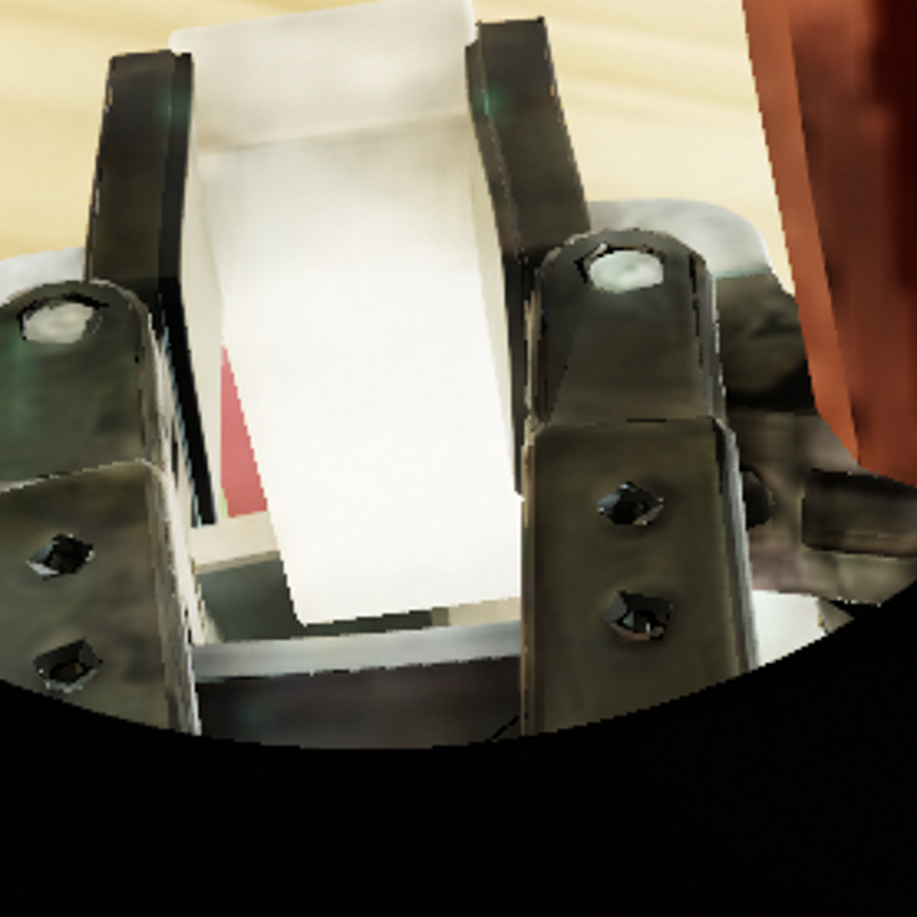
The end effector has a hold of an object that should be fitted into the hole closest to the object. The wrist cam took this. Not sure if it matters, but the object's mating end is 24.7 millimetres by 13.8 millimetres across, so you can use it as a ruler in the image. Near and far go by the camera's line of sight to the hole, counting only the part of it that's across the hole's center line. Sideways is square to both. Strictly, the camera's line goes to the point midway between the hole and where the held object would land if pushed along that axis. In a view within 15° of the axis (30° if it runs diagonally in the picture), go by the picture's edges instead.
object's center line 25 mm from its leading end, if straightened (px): [362, 440]
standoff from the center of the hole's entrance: 8 mm
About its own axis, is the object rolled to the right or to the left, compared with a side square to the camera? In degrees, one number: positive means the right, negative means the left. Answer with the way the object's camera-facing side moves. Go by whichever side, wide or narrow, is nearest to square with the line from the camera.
-3
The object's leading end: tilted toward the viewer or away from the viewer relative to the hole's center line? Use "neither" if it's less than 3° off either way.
neither
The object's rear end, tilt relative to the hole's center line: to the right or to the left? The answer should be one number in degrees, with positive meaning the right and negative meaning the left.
6
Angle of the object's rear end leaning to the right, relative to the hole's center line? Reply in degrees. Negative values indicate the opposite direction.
6
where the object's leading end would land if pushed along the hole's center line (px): [422, 588]
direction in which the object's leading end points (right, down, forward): [0.09, 0.54, 0.84]
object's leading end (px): [409, 556]
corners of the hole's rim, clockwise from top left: [184, 577], [418, 529], [437, 658], [196, 705]
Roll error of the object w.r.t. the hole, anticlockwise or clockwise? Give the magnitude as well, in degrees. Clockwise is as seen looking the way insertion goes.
1° clockwise
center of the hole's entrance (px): [308, 616]
